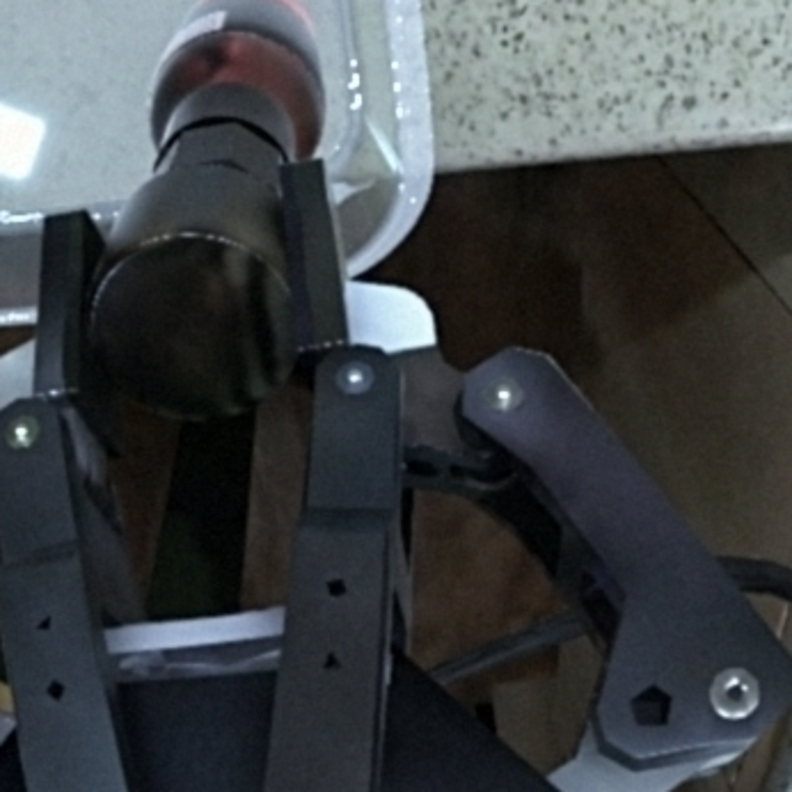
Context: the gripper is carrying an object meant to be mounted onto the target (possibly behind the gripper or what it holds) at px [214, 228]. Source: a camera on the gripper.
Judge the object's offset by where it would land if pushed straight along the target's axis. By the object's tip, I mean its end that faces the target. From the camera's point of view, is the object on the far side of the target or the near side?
The near side

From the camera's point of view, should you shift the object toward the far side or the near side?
The far side

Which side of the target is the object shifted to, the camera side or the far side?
The camera side, 3.3 mm.
